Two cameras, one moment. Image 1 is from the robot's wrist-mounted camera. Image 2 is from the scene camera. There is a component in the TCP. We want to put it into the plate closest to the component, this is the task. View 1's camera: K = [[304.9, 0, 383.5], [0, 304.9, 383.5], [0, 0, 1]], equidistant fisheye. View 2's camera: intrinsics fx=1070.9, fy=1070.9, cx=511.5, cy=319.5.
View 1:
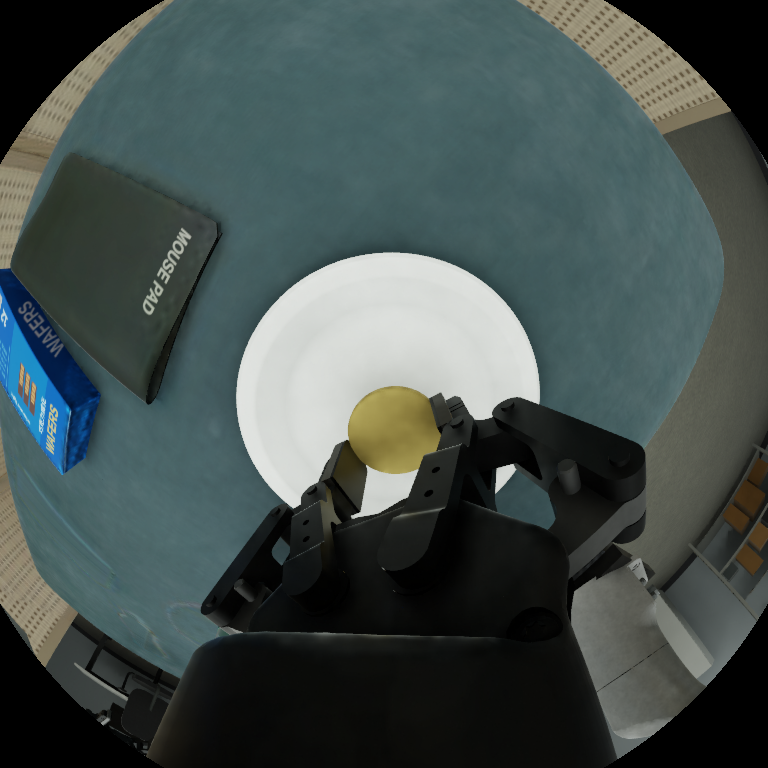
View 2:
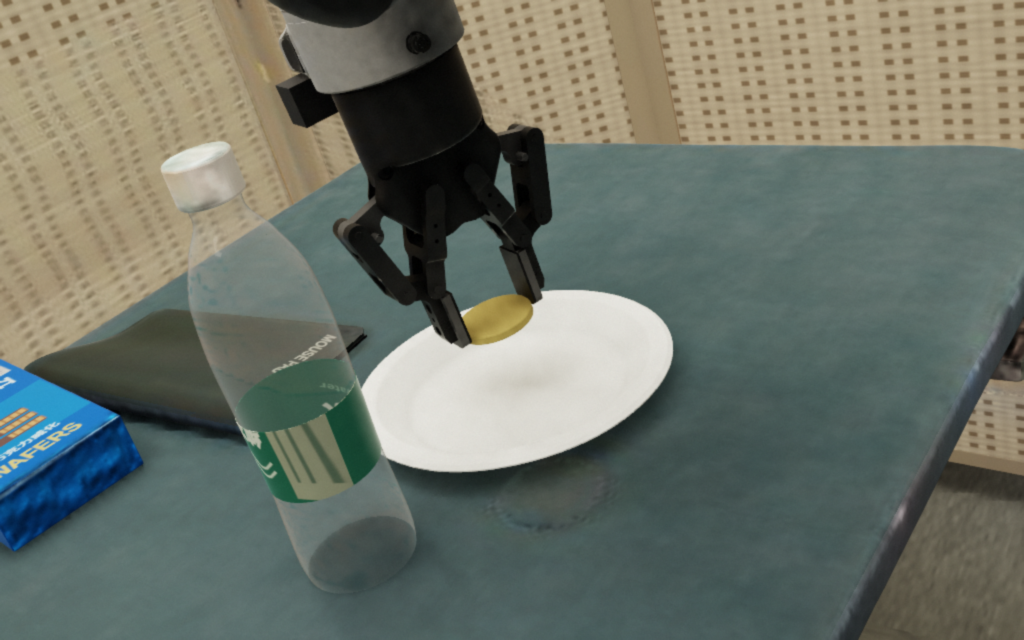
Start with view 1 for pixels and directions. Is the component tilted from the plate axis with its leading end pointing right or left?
right
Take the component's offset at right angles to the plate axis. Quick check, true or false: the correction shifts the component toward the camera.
False
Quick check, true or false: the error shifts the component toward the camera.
True
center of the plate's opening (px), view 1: x=394, y=422
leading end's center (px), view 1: x=395, y=429
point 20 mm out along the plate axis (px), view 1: x=396, y=436
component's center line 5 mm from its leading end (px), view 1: x=395, y=434
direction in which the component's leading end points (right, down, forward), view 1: [0.05, -0.30, 0.95]
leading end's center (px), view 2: x=496, y=323
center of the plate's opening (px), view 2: x=510, y=367
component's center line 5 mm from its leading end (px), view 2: x=494, y=316
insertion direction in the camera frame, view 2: [0.24, 0.86, 0.46]
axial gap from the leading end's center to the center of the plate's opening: 28.3 mm
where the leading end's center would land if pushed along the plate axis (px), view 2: x=507, y=361
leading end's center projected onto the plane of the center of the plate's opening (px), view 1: x=391, y=410
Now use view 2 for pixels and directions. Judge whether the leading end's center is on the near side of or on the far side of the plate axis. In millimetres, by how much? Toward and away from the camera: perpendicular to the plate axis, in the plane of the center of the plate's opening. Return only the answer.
8.4 mm to the far side
